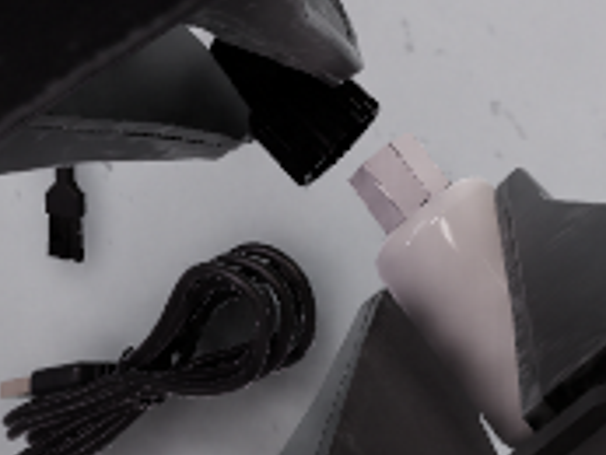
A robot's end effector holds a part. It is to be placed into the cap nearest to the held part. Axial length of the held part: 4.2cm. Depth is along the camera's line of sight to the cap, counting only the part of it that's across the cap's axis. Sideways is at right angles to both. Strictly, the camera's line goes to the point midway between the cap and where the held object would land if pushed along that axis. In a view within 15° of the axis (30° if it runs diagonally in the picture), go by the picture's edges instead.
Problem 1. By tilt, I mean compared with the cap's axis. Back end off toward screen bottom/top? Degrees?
Toward screen bottom, 8°

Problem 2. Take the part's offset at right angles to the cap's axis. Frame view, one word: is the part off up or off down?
up

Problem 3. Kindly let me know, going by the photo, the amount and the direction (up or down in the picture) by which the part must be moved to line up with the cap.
Down, 2.7 mm

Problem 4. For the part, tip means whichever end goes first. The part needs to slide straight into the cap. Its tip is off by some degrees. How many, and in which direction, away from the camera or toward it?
5 degrees, away from the camera.

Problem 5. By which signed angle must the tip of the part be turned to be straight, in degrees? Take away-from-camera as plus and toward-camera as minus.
-5°

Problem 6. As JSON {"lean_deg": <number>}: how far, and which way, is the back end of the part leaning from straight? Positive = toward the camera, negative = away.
{"lean_deg": 5}
